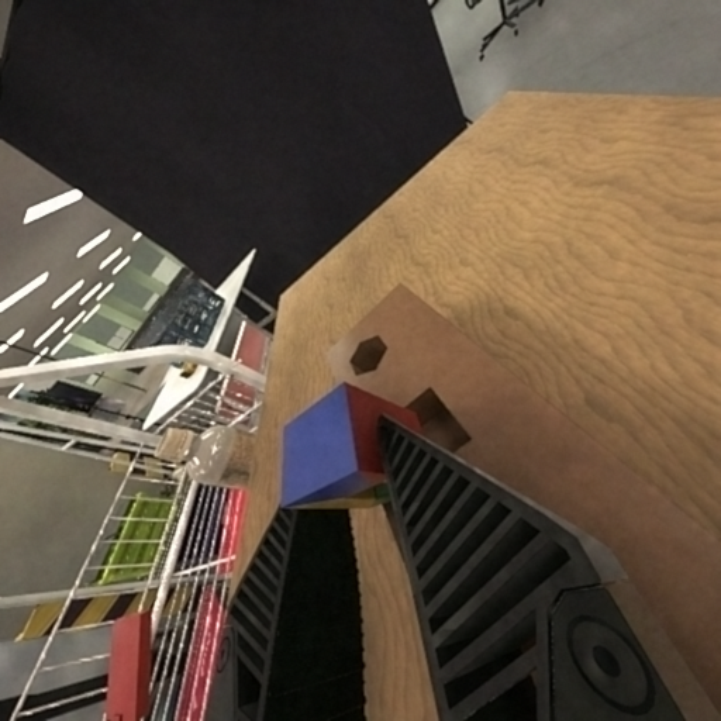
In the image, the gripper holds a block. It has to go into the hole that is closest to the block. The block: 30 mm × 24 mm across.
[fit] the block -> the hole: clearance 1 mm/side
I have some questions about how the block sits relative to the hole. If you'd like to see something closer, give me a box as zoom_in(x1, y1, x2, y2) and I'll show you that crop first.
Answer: zoom_in(270, 330, 530, 590)
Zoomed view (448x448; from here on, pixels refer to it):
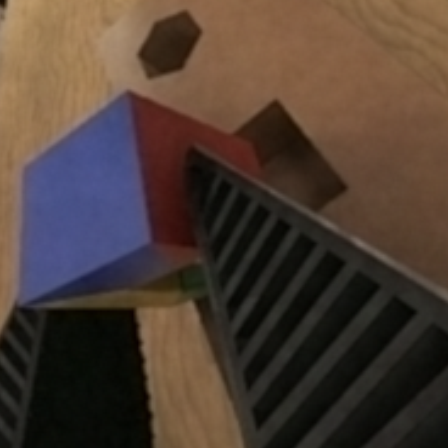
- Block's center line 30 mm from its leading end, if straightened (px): [115, 186]
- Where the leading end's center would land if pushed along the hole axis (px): [223, 229]

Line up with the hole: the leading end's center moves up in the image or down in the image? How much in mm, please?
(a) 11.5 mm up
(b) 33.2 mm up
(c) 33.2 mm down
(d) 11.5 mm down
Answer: a

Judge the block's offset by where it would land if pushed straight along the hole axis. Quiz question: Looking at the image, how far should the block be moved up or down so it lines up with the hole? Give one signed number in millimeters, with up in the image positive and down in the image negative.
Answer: +11.5 mm
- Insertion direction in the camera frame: [0.61, 0.47, 0.64]

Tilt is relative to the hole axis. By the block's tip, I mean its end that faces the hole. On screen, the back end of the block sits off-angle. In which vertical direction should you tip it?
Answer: Up

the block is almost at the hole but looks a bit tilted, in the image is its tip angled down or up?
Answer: its tip is angled up.
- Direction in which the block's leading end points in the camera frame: [0.69, 0.38, 0.62]

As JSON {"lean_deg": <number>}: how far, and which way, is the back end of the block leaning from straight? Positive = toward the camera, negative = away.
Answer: {"lean_deg": -3}

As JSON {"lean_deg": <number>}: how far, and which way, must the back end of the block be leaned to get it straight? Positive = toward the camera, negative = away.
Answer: {"lean_deg": 3}

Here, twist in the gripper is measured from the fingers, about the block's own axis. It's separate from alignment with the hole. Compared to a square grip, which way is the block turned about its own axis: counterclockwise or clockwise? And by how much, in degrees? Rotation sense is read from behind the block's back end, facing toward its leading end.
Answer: Clockwise, 1°
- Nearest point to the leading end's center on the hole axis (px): [240, 176]

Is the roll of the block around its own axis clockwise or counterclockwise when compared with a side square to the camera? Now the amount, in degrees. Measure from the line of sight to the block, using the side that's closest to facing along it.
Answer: Counterclockwise, 28°
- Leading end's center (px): [211, 224]

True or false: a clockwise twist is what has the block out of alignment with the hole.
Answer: True

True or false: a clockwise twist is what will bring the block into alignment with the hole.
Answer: False
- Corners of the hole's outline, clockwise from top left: [176, 178], [276, 97], [349, 188], [221, 280]
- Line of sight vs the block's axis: 38°

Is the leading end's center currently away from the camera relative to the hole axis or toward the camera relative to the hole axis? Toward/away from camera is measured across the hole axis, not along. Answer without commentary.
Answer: Away

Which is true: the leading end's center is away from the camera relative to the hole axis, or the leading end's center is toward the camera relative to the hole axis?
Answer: Away
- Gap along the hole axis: 4.7 mm
